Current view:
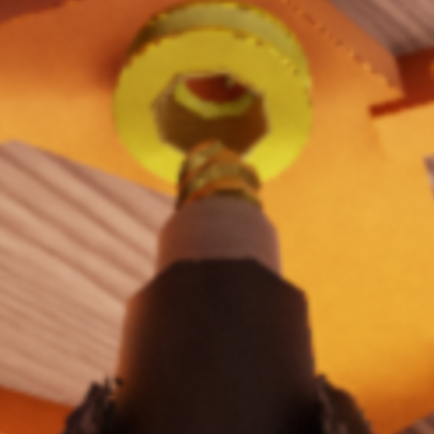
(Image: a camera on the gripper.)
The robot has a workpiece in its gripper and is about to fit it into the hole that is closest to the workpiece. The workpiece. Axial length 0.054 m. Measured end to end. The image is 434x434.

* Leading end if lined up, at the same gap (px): (204, 178)
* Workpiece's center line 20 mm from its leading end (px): (218, 269)
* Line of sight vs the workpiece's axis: 39 degrees
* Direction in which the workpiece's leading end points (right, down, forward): [-0.02, -0.52, 0.85]
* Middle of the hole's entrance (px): (211, 119)

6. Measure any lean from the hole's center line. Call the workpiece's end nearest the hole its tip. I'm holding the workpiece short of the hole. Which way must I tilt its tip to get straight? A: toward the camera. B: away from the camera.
A

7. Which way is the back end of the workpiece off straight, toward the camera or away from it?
Toward the camera, by 2°.

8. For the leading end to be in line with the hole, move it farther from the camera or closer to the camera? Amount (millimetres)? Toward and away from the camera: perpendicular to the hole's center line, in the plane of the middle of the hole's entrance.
2.4 mm farther
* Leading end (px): (219, 167)
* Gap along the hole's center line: 14.5 mm
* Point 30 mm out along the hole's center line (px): (196, 257)
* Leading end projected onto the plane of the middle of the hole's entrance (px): (224, 109)

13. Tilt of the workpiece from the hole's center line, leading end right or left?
Left

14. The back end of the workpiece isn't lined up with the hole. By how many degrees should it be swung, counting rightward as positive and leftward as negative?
-3°
